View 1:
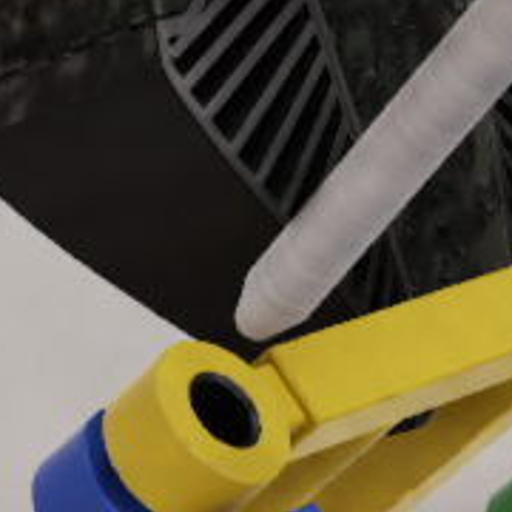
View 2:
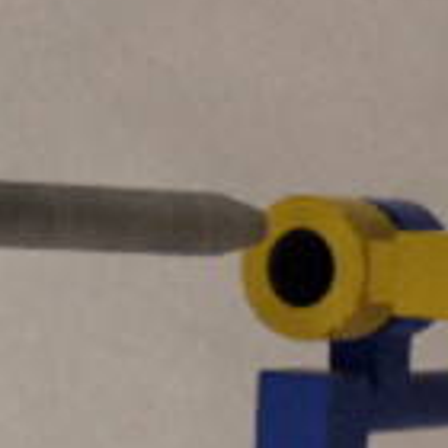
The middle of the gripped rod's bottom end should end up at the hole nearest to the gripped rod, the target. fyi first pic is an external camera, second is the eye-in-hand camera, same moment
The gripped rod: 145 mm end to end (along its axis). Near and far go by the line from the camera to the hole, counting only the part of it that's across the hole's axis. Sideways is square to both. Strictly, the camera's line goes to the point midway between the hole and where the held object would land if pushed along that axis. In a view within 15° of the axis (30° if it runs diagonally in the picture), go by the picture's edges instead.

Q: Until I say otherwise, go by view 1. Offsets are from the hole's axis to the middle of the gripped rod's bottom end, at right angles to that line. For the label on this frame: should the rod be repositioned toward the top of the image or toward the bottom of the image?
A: Bottom

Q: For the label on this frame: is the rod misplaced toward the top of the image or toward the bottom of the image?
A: Top

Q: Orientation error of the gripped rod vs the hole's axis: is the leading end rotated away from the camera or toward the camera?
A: away

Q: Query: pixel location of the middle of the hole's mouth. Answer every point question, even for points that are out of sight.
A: (225, 409)

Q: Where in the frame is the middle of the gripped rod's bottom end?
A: (254, 322)

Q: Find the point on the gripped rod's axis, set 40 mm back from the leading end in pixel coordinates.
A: (473, 64)

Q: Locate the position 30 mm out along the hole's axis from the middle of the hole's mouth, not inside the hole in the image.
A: (454, 208)

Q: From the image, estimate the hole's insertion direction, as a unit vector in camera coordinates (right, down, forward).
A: [-0.62, 0.52, 0.59]

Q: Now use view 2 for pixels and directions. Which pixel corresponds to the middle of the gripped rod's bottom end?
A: (256, 226)

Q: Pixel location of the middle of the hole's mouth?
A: (300, 267)

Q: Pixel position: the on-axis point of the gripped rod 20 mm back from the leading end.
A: (84, 218)

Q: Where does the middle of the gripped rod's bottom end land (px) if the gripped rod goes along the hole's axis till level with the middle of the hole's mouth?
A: (300, 227)

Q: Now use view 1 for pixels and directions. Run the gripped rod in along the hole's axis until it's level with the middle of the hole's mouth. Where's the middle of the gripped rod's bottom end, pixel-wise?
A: (199, 371)

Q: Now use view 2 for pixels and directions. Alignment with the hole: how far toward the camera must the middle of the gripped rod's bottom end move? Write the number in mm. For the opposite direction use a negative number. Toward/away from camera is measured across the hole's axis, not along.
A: 0.0

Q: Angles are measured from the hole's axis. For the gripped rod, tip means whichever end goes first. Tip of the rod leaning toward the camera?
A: Yes

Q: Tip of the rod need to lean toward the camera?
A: No
